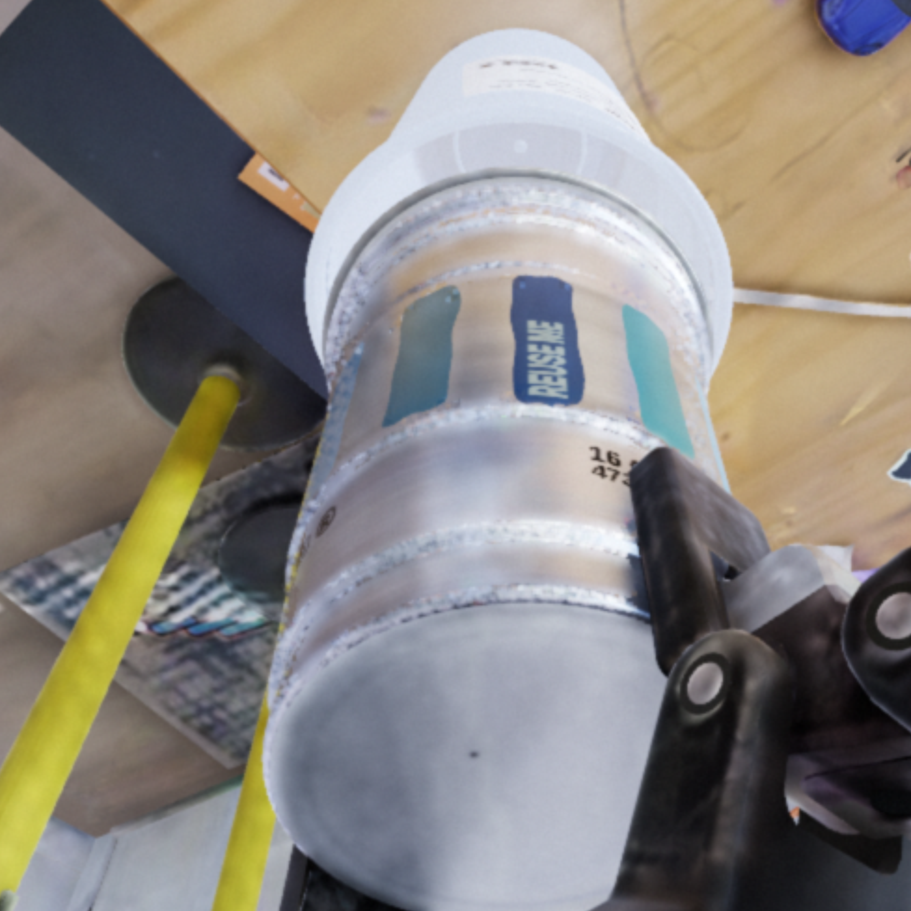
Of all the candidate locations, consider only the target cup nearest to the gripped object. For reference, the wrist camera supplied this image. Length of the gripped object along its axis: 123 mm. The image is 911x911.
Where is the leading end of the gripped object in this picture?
[521, 361]
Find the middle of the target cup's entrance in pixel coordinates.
[522, 321]
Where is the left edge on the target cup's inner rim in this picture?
[317, 322]
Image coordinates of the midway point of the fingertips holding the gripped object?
[522, 609]
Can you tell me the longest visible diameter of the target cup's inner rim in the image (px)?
407
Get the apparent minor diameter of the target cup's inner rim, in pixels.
356
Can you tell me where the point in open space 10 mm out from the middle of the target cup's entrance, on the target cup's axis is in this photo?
[522, 340]
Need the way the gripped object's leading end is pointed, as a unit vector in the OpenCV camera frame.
[-0.06, -0.53, 0.85]
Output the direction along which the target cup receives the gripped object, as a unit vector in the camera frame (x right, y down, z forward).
[-0.06, -0.62, 0.78]
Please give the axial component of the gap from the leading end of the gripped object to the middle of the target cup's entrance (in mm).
26.9
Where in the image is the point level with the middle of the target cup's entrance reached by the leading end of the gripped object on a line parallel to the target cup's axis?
[520, 307]
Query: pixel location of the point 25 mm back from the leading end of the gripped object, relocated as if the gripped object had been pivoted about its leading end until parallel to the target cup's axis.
[521, 421]
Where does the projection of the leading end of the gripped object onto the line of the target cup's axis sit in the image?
[523, 376]
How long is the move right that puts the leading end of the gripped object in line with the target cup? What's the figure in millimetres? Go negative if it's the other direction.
0.5
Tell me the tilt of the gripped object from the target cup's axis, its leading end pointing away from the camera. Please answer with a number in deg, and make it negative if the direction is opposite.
6
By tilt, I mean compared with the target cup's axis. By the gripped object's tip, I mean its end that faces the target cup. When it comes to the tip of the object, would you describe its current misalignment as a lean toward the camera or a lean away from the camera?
Away
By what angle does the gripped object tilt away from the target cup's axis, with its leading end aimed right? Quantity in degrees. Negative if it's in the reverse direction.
0
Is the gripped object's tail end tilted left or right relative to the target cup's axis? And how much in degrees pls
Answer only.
0 degrees
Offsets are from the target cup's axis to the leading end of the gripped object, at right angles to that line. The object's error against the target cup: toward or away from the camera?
Toward
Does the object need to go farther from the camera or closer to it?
Farther from the camera, by 4.4 mm.
